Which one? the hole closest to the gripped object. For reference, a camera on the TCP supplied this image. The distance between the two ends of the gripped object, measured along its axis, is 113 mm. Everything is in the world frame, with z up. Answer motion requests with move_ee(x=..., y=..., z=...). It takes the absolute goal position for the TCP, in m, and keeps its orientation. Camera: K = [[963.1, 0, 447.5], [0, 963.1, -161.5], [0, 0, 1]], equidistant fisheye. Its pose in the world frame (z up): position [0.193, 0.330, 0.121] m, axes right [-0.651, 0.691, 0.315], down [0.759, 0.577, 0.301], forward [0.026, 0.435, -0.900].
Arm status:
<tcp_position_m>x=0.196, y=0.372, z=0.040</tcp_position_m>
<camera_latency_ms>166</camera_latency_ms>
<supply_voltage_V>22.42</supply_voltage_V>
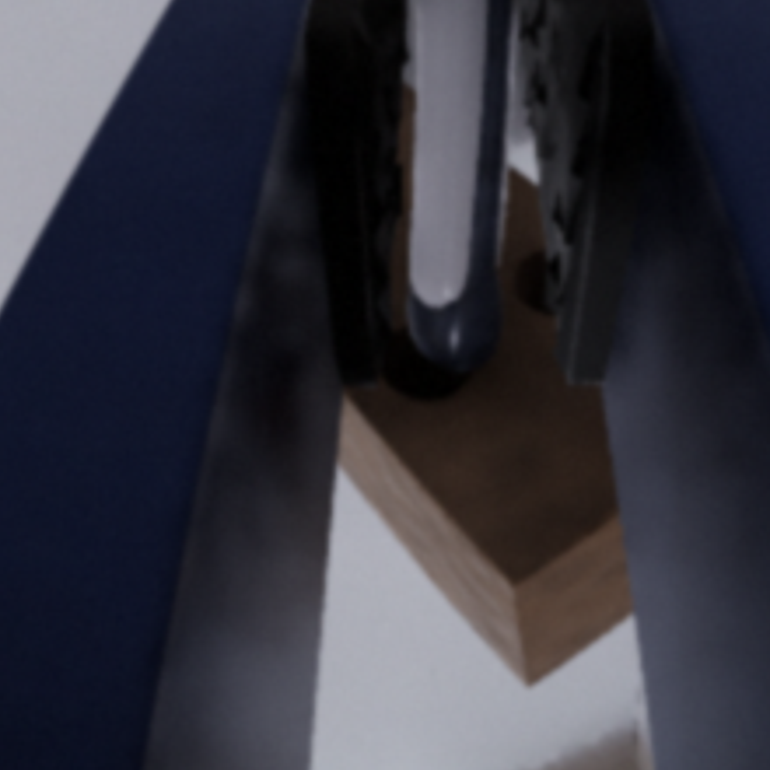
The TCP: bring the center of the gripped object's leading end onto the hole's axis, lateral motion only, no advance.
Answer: move_ee(x=0.199, y=0.370, z=0.038)
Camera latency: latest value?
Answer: 166 ms
